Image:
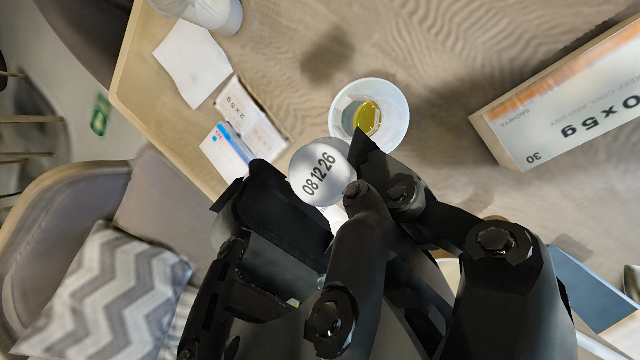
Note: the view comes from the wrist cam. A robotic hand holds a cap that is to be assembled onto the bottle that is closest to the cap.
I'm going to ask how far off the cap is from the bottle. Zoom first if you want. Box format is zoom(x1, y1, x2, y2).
zoom(240, 20, 480, 260)
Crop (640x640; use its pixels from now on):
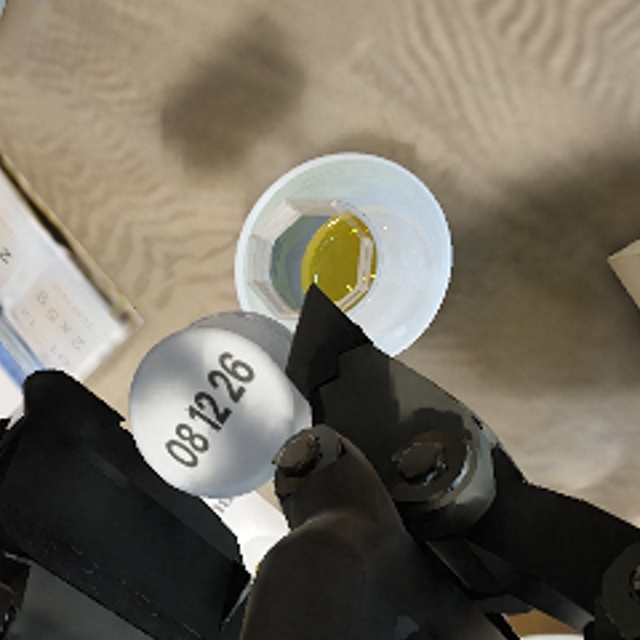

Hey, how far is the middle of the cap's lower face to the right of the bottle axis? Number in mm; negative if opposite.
-9.4
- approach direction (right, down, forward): [0.31, -0.22, 0.93]

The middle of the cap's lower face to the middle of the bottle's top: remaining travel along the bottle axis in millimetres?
Can't tell exactly from nearly end-on: about 7 to 21 mm. A look from the side would help.

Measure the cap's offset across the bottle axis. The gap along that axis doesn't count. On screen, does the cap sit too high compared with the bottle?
No

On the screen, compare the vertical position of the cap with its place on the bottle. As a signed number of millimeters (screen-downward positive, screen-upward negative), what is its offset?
+25.4 mm
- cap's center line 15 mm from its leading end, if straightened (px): (218,404)

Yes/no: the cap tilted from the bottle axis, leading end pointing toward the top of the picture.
yes

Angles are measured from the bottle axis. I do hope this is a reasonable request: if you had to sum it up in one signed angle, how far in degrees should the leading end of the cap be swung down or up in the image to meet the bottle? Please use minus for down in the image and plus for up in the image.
-3°
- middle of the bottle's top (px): (305,261)
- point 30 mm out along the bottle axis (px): (275,254)
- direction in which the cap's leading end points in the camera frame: [0.33, -0.27, 0.90]
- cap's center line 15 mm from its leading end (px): (216,409)
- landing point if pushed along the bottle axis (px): (259,378)
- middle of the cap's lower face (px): (240,390)
